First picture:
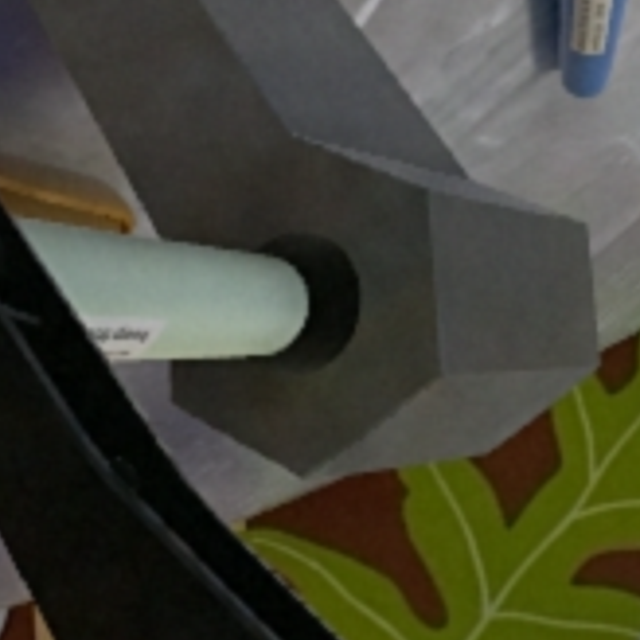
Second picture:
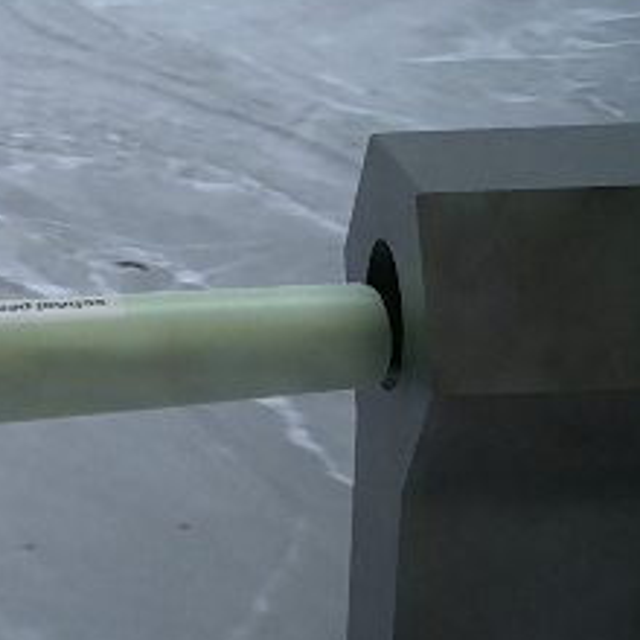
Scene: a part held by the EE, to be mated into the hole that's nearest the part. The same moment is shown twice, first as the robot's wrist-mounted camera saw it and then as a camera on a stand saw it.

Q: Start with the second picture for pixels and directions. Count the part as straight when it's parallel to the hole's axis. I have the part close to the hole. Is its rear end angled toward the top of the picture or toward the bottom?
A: Bottom
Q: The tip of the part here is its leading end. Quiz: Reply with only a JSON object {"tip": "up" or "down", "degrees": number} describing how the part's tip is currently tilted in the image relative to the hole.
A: {"tip": "up", "degrees": 2}
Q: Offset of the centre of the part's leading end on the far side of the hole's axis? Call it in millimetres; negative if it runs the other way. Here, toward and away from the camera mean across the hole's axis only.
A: -1.2
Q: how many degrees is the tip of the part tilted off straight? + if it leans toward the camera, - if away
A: -2°
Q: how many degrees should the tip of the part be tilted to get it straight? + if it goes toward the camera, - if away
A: +2°
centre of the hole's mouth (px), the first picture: x=295, y=303
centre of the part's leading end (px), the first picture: x=273, y=305
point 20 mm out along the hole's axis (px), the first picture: x=183, y=294
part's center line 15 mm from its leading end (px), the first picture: x=183, y=301
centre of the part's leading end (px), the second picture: x=382, y=333
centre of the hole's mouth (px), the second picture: x=383, y=315
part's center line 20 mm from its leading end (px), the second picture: x=168, y=349
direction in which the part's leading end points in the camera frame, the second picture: [1.00, -0.07, 0.01]
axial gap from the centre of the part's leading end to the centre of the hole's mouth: 0.5 mm
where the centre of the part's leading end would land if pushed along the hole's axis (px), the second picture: x=388, y=333
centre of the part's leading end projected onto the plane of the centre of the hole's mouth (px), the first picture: x=276, y=306
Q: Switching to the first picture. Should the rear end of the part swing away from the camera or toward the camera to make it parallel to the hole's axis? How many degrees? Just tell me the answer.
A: 3 degrees toward
